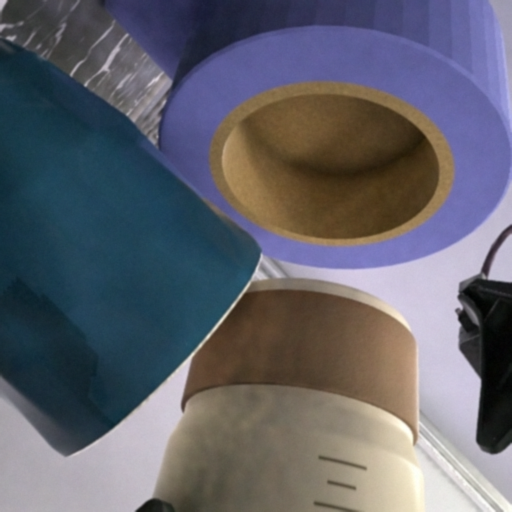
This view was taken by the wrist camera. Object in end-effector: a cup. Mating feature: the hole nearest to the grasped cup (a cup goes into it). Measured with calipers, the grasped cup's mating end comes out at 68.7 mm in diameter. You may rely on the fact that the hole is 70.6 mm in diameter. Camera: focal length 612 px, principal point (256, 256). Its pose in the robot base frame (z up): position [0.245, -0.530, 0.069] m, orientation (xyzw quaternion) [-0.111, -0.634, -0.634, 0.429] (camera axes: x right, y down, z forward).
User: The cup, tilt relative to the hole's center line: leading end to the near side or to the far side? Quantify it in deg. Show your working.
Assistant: If it were straight, the cup would be seen about 63° from end-on
It's seen about 64° from end-on
Its back end leans 64 - 63 = 1° to the far side, so its leading end points to the near side
=> near side, 1 deg
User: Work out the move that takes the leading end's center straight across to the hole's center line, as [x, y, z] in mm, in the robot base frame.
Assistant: [-0.8, -18.1, -11.4]
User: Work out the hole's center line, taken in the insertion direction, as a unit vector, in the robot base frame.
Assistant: [-0.88, 0.28, -0.39]
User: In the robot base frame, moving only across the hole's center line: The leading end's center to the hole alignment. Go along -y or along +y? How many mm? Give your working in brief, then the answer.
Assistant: Move right ≈ 0.4 mm, along [-0.48, -0.47, 0.74]
Move to the far side ≈ -21.4 mm, along [0.03, 0.84, 0.54]
y: 0.4 × -0.47 + -21.4 × 0.84 = -18.2 mm
=> -y, 18.2 mm
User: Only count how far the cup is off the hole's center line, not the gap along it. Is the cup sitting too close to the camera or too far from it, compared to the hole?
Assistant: Too far
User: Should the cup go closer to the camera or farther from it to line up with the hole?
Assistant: Closer
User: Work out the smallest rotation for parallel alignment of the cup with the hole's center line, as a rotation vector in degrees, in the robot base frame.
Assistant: [0, 1, 0]
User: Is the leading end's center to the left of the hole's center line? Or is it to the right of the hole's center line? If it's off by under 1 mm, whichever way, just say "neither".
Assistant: neither
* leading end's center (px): (308, 327)
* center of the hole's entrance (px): (327, 176)
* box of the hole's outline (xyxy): [222, 93, 438, 239]
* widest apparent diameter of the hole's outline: 218 px
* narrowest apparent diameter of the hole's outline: 144 px
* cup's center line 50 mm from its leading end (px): (289, 489)
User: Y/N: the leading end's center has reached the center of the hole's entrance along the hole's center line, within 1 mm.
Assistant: no
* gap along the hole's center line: 44.7 mm
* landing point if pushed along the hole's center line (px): (321, 216)
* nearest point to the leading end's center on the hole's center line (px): (313, 293)
